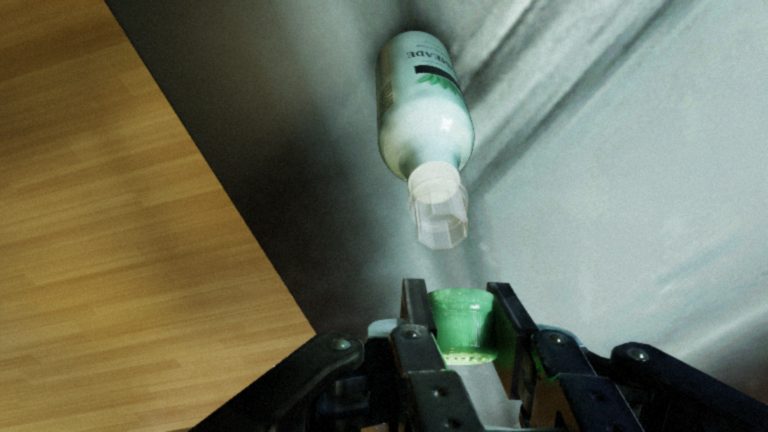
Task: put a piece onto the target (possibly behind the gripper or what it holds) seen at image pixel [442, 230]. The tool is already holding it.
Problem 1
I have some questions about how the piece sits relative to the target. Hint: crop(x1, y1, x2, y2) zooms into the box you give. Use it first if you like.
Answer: crop(320, 190, 550, 420)
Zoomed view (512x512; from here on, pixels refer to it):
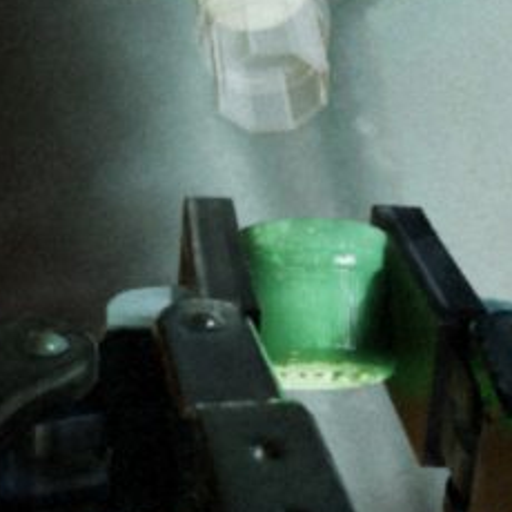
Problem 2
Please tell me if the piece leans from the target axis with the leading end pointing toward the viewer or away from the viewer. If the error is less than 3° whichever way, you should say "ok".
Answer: Toward
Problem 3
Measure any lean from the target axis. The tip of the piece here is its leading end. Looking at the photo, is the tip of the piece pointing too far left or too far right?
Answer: It's pointing too far right.
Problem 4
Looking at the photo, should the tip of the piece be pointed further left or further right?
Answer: It should be pointed further left.
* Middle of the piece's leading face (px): (303,242)
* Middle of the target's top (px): (272,90)
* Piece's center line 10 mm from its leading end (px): (308,308)
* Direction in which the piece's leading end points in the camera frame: [0.01, -0.90, 0.44]
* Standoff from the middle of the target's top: 34.3 mm
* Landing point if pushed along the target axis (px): (276,91)
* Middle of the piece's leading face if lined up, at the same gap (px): (300,241)
